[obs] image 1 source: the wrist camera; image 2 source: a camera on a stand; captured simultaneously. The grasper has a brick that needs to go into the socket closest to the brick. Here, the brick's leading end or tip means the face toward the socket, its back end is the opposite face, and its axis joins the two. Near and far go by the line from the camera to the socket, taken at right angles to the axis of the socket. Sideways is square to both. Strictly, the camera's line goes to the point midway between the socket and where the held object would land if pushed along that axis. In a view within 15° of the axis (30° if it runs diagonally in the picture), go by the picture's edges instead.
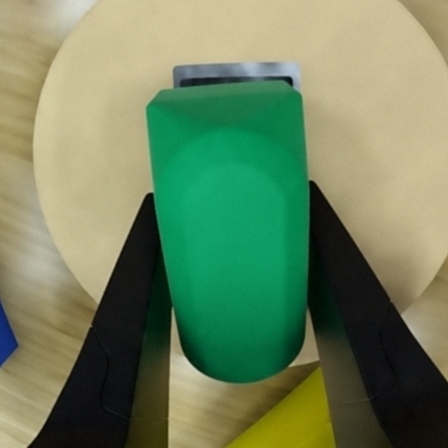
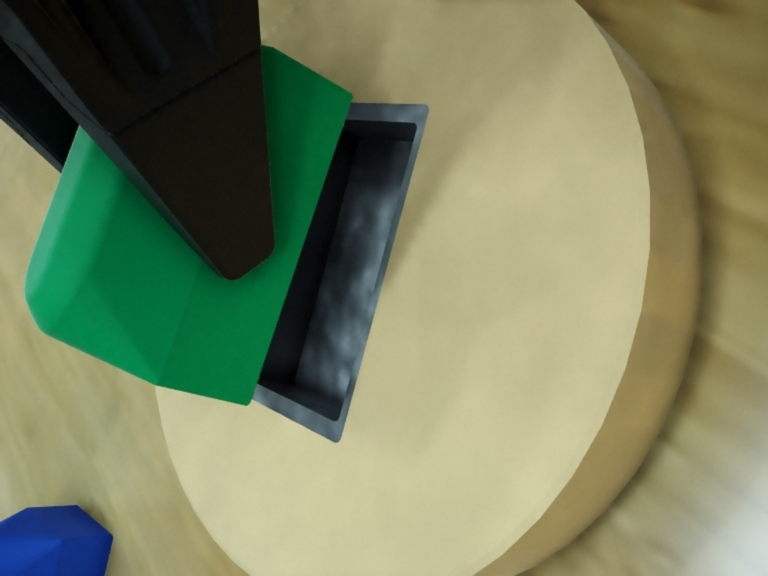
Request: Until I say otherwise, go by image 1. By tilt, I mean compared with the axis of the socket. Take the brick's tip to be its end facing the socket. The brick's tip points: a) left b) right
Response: a
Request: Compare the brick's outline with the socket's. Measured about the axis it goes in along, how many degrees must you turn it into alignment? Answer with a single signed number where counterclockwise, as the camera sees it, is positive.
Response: -2.0 degrees
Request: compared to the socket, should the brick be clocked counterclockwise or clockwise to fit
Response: clockwise
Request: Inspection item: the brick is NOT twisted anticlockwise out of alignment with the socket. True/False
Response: False
